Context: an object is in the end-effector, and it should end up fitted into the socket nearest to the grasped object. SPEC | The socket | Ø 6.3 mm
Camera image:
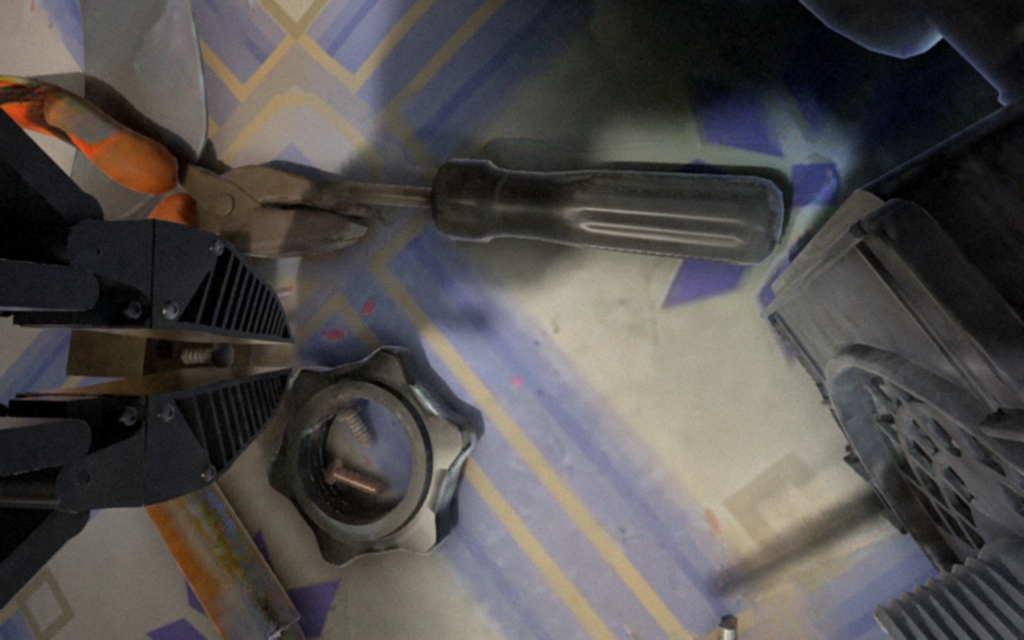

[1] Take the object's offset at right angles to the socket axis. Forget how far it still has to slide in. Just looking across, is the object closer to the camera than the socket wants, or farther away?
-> farther away

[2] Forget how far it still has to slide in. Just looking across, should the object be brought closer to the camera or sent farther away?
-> closer

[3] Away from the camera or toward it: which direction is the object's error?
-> Away from the camera.

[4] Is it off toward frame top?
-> No

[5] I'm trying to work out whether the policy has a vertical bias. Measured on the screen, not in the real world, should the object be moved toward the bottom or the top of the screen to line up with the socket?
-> Top

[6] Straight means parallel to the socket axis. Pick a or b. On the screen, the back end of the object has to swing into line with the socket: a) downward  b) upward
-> a

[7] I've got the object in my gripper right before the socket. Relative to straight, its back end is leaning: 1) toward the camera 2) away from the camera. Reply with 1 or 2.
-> 2

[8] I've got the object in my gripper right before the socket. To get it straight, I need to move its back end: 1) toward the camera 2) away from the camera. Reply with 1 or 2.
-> 1
